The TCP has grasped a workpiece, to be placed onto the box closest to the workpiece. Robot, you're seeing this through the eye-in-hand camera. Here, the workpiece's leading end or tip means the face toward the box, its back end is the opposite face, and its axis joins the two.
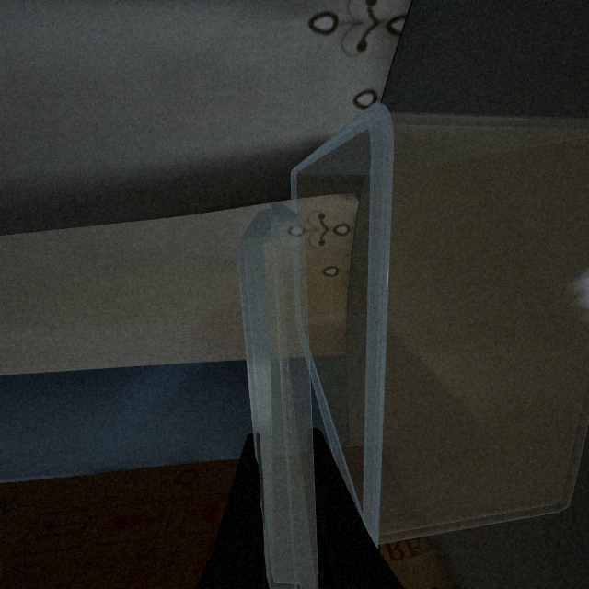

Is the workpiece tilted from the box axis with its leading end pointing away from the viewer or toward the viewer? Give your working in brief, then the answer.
If it were straight, the workpiece would be seen about 86° from end-on
It's seen about 88° from end-on
Its back end leans 88 - 86 = 2° away from the viewer, so its leading end points toward the viewer
Final answer: Toward
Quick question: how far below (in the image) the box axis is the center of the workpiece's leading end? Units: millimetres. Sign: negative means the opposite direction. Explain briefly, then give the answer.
Leading end at [290, 325], box at [311, 282]
Gap along the axis ≈ 9.3 mm
Pushed straight on, it lands at [310, 323]
Its miss has a component of 41.6 px toward the bottom of the picture
Scale that way ≈ 2.19 px/mm
Offset = 41.6 / 2.19 = 19.0 mm
Final answer: 19.0
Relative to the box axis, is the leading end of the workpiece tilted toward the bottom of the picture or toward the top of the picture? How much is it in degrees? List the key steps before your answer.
Leading end at [290, 325]
10 mm back along its center line: [269, 326]
If it were straight, that would be at [269, 326]
The difference has a component of 0.1 px toward the bottom of the picture
At about 2.13 px/mm, that's 0.1 / 2.13 = 0.0 mm
Its back end leans asin(0.0 / 10) = 0° that way
Final answer: 0°
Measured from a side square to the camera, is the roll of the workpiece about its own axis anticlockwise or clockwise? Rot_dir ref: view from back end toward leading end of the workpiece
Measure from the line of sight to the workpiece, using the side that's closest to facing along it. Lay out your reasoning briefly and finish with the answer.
Across its leading end, its midline runs from [284, 205] to [296, 424]
Square to the camera, that would run from [283, 211] to [299, 445]
So it's rolled about 21° clockwise
Final answer: Clockwise
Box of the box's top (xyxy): [290, 97, 375, 566]
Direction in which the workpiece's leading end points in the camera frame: [1.00, -0.07, 0.05]
